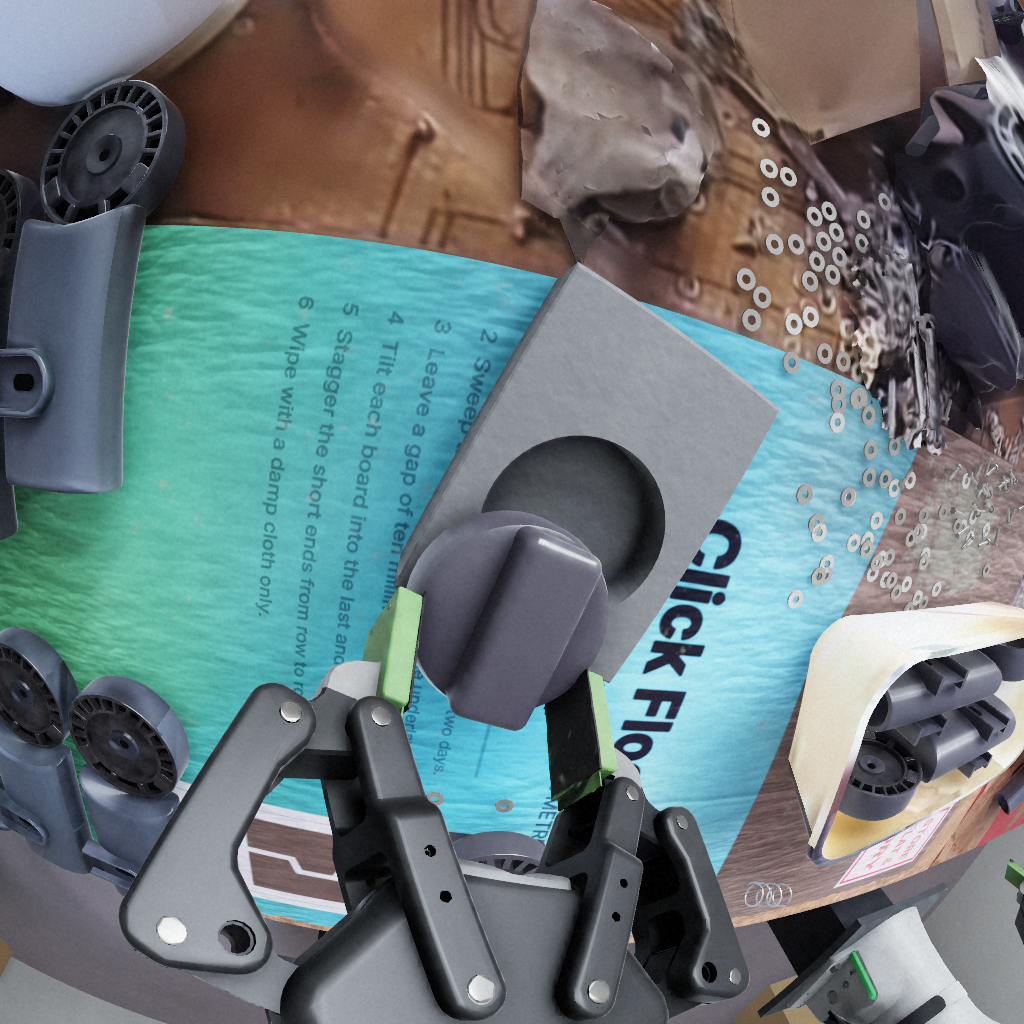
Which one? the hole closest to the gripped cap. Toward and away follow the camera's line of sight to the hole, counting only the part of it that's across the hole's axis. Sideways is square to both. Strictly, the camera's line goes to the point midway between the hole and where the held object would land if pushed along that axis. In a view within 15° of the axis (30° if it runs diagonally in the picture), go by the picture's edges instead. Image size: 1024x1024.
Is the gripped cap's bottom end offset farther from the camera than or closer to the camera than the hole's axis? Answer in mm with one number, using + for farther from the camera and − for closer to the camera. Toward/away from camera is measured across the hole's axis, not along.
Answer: +9.1
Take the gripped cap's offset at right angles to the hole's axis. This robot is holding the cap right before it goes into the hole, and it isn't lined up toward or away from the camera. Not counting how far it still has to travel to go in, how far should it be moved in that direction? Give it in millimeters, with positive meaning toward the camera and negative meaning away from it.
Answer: +9.1 mm
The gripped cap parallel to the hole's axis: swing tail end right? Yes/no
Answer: No
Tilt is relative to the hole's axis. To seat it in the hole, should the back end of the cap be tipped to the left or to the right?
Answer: left
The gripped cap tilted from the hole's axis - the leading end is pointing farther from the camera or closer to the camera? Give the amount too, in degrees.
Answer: Farther, 1°
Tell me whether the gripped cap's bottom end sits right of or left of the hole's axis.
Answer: Left
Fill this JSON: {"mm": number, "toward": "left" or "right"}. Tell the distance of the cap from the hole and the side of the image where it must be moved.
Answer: {"mm": 31.6, "toward": "right"}
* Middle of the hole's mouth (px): (575,532)
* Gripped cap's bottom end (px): (501,606)
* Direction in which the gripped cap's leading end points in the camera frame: [-0.26, -0.16, 0.95]
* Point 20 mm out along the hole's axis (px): (591,552)
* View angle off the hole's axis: 22°
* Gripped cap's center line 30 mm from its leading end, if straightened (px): (513,654)
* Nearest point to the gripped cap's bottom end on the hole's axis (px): (581,539)
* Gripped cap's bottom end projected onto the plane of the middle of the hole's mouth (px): (499,597)
